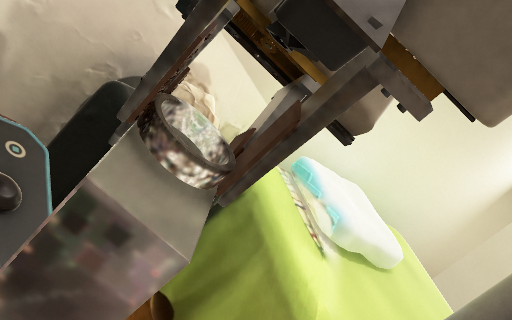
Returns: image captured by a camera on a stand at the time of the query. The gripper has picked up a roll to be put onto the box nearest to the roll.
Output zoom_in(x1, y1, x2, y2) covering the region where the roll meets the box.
zoom_in(10, 10, 320, 320)
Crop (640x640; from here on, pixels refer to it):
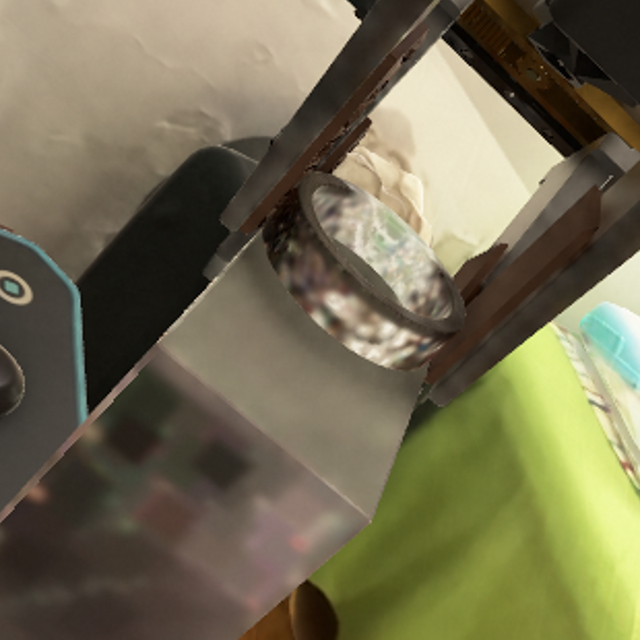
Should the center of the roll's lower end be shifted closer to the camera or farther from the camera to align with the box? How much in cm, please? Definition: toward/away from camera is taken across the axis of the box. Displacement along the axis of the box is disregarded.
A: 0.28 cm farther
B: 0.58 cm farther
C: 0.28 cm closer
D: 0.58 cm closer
D
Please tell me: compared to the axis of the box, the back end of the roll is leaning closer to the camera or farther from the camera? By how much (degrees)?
1° farther
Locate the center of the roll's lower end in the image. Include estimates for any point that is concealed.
[348, 289]
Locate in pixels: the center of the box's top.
[337, 318]
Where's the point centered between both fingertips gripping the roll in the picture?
[354, 284]
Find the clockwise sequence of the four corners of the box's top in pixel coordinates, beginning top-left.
[310, 175], [452, 305], [377, 525], [155, 338]
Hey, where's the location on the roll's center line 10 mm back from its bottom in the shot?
[379, 257]
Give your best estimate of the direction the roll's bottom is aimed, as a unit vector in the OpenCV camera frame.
[-0.68, 0.66, 0.31]
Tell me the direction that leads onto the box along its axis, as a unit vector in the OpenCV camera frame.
[-0.69, 0.64, 0.32]
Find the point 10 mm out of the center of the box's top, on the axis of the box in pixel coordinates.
[369, 286]
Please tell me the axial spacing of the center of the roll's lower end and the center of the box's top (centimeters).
0.36
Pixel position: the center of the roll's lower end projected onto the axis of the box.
[349, 306]
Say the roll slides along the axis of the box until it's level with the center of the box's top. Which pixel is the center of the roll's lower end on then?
[337, 301]
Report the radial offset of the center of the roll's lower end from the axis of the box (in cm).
0.64
